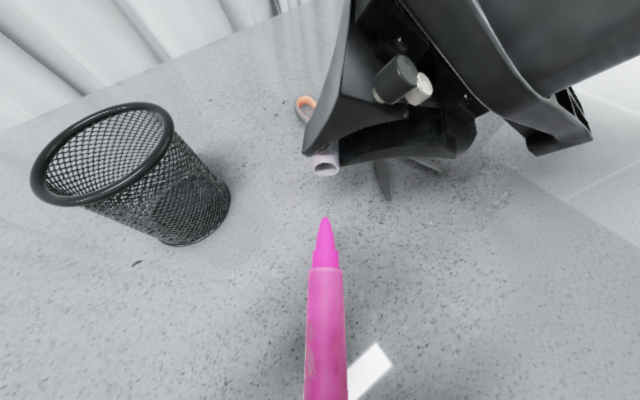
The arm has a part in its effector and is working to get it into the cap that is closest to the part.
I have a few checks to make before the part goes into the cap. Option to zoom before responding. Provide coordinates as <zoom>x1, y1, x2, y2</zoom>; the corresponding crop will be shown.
<zoom>210, 140, 380, 310</zoom>
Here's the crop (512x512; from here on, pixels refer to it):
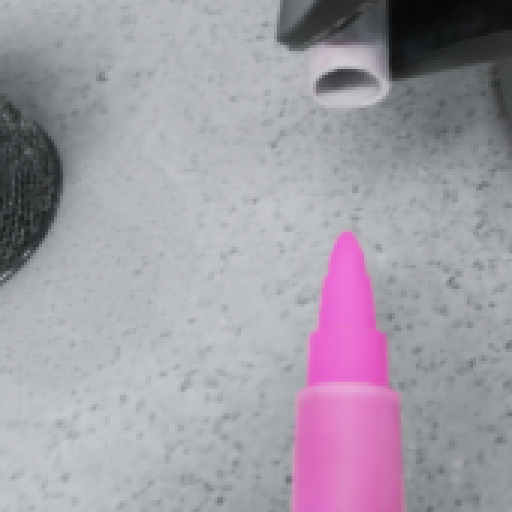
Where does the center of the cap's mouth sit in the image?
(347, 88)
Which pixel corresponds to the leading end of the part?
(347, 231)
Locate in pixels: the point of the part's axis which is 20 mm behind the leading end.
(347, 356)
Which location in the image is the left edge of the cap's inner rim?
(314, 88)
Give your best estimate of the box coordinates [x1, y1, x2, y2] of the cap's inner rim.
[314, 68, 381, 106]
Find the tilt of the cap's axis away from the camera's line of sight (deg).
56
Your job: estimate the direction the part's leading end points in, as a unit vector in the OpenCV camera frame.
[0.01, -0.88, 0.47]
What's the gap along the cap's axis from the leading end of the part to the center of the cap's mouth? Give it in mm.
30.0 mm
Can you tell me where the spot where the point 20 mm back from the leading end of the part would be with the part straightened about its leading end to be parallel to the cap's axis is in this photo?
(348, 357)
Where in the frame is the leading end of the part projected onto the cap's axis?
(349, 238)
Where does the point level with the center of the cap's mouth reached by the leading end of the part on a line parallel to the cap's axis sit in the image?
(346, 78)
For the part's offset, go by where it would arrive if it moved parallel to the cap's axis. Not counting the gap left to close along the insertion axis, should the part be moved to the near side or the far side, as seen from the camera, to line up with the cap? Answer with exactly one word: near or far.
far
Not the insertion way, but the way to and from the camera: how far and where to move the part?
3.2 mm farther from the camera
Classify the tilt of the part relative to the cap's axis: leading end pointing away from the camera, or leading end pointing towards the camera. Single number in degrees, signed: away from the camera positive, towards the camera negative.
+2
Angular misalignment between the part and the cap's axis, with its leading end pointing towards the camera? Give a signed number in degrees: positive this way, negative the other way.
-2
